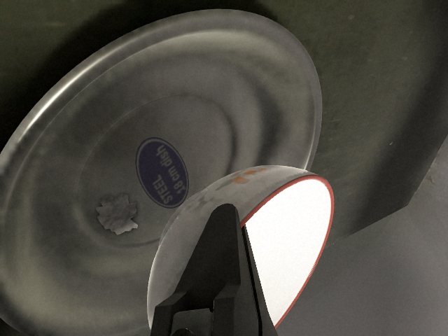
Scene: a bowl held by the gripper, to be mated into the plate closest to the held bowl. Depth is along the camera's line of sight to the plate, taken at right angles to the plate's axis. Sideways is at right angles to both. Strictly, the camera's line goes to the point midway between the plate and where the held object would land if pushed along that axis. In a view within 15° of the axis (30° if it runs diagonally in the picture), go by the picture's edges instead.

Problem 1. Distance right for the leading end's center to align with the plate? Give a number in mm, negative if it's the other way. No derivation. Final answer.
6.1
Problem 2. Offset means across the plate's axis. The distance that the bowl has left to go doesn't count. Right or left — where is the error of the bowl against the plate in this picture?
Left
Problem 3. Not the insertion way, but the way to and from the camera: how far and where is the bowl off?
1.4 mm too far from the camera
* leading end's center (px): (196, 230)
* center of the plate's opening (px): (192, 205)
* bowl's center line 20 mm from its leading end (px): (230, 256)
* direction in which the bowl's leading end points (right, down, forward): [-0.71, -0.42, 0.56]
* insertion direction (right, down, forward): [-0.60, -0.52, 0.60]
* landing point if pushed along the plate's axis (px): (183, 216)
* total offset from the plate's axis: 6.3 mm
